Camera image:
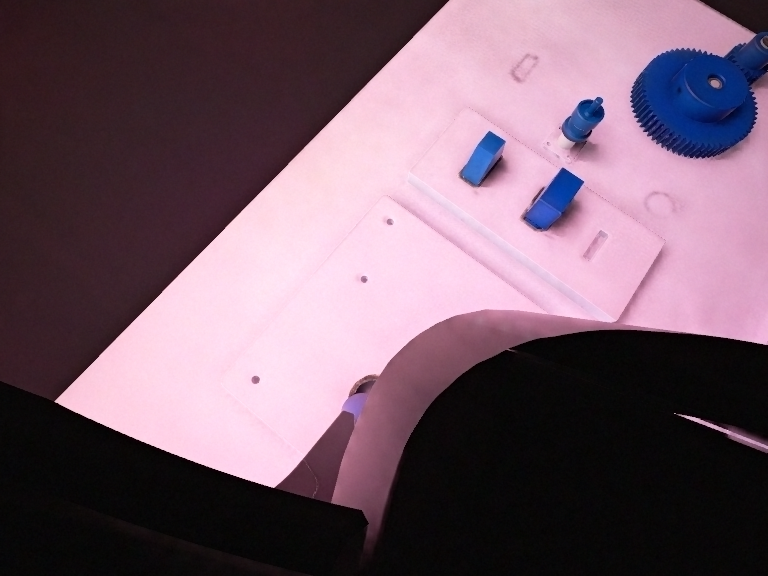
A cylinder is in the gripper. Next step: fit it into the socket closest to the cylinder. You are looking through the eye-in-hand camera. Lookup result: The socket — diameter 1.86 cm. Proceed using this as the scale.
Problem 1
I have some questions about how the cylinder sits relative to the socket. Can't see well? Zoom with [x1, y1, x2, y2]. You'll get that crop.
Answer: [300, 360, 420, 480]
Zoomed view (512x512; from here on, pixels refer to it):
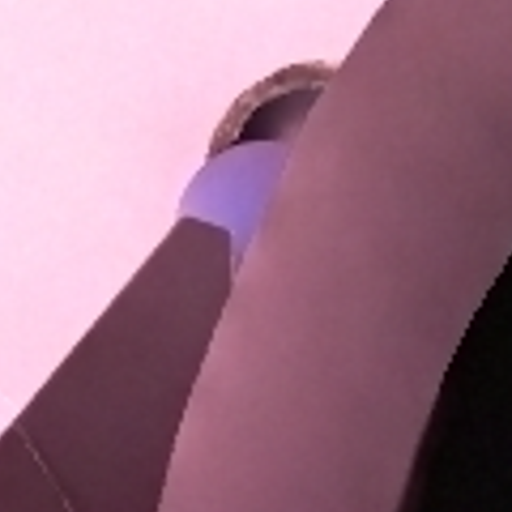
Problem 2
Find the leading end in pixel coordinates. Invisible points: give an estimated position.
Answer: (261,225)
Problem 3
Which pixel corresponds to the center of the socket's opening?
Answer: (320,182)
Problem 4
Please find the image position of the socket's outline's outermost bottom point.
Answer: (320,285)
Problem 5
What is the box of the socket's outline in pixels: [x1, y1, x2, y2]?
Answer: [223, 83, 416, 284]
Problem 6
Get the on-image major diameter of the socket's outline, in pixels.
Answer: 202
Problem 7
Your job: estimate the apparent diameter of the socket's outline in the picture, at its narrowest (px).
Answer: 193
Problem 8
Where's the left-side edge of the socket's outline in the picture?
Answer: (222,182)
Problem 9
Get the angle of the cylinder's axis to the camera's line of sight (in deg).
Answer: 19
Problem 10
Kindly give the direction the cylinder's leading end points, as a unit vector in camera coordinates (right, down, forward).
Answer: [-0.13, -0.02, 0.99]
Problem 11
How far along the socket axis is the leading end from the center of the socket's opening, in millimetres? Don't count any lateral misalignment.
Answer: Hard to tell from nearly end-on: probably 0 to 18 mm. A side view would settle it.
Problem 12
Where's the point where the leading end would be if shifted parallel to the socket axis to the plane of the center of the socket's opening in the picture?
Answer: (261,224)
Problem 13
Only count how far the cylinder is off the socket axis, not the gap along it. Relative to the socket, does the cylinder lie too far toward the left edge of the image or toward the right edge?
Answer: It lies too far toward the left edge.
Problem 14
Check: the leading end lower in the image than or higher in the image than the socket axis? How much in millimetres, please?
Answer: 3.8 mm lower
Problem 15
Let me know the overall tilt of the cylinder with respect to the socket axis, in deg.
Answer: 17
